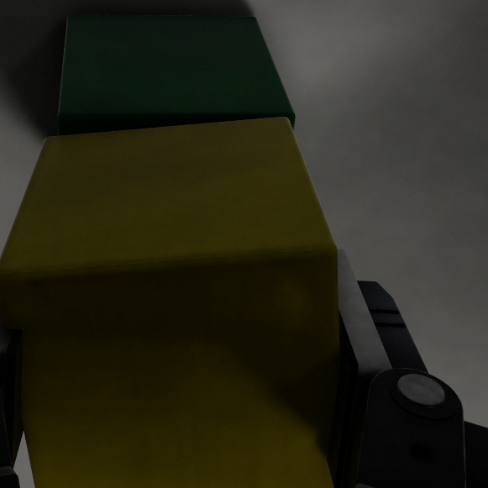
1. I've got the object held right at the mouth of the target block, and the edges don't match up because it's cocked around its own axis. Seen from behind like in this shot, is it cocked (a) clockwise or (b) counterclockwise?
b
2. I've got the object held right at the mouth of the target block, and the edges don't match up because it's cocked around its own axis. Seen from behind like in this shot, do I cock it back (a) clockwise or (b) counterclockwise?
a
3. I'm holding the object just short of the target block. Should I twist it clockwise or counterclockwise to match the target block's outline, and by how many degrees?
Clockwise, 8 degrees.
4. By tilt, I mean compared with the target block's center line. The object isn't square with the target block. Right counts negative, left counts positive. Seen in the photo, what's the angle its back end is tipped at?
3°
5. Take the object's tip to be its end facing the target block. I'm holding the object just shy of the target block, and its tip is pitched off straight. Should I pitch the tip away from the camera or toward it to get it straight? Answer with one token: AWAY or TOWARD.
TOWARD
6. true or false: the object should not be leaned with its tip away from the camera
true
